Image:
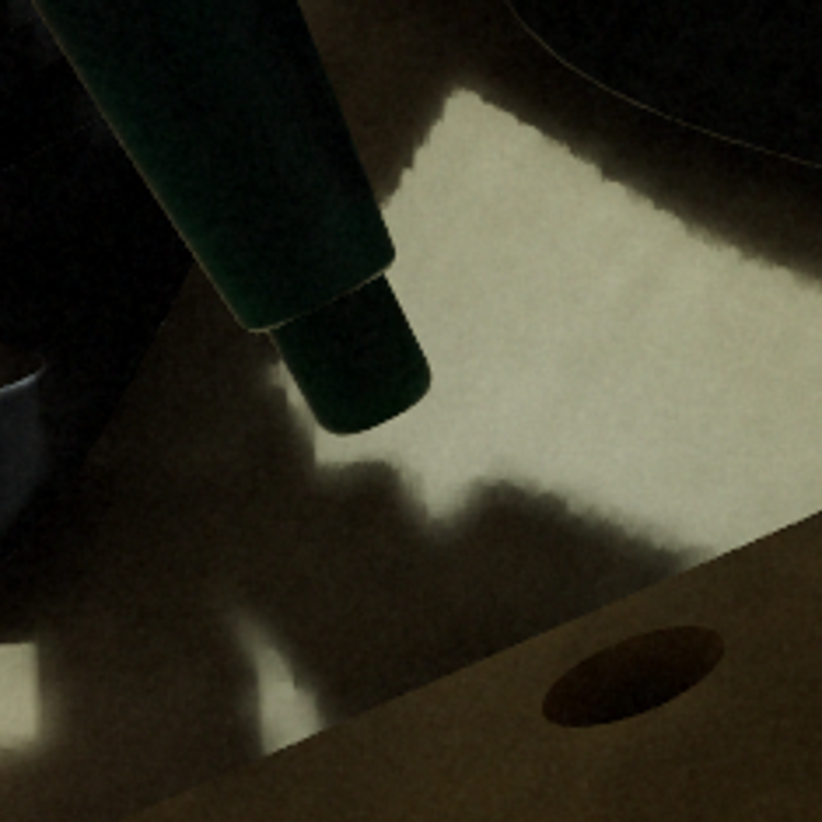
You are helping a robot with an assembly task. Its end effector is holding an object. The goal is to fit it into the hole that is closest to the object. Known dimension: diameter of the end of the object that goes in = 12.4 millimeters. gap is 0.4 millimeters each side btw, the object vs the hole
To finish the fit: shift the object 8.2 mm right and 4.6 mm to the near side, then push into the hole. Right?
No. Tilt the object's back end 3 degrees right, pivoting on its leading end. Then make that move, and guide it straight in.
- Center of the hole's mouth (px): (632, 674)
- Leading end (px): (384, 415)
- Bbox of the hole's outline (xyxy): [541, 626, 724, 727]
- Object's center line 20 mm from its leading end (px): (214, 86)
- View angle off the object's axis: 81 degrees
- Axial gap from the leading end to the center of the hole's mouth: 21.3 mm
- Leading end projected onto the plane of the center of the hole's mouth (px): (514, 698)
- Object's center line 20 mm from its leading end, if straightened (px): (230, 80)
